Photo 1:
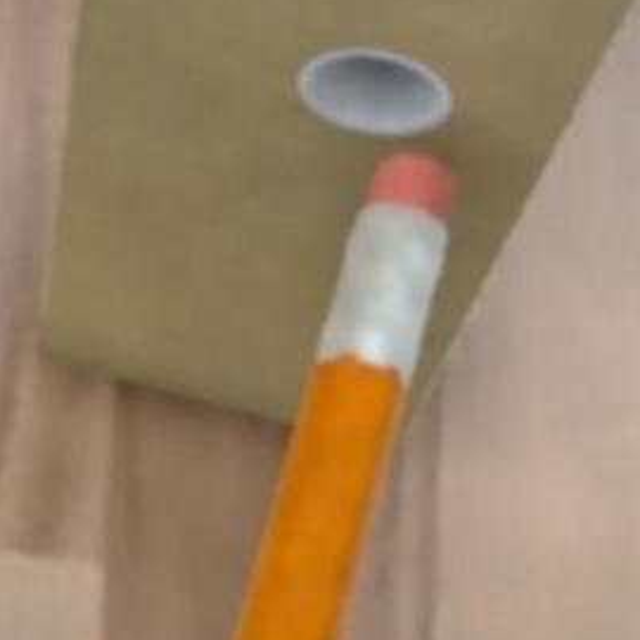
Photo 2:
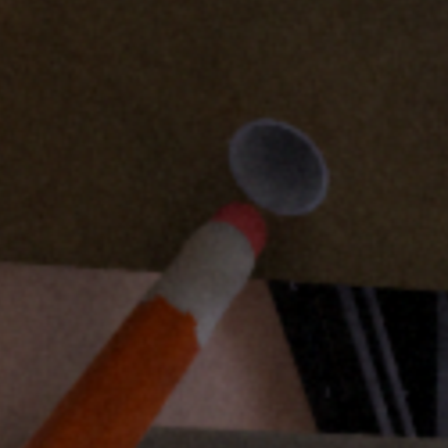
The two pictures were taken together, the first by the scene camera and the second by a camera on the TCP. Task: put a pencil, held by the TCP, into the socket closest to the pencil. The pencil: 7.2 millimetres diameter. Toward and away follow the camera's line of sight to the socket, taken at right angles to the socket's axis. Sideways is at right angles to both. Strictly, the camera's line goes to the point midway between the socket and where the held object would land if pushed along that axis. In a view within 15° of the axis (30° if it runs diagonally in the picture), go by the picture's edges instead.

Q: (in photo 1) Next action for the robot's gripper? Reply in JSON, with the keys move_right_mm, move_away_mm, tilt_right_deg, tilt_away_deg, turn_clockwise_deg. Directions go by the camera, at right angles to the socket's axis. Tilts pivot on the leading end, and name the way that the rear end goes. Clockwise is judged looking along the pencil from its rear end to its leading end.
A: {"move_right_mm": -4.6, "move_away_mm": -4.3, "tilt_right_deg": 2, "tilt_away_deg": 2, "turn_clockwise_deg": 0}
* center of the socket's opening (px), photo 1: [374, 94]
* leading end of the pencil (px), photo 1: [417, 171]
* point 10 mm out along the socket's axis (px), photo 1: [346, 202]
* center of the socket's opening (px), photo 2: [277, 167]
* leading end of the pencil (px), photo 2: [243, 223]
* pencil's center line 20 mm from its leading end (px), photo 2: [162, 335]
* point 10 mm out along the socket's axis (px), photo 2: [240, 217]
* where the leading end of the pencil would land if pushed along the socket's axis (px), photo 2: [256, 206]
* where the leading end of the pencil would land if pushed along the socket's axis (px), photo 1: [426, 133]
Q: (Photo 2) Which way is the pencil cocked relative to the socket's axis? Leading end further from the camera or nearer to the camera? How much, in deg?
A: further, 3°
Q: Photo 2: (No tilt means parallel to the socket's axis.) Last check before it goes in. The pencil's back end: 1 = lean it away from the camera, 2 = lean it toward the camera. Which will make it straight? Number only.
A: 1
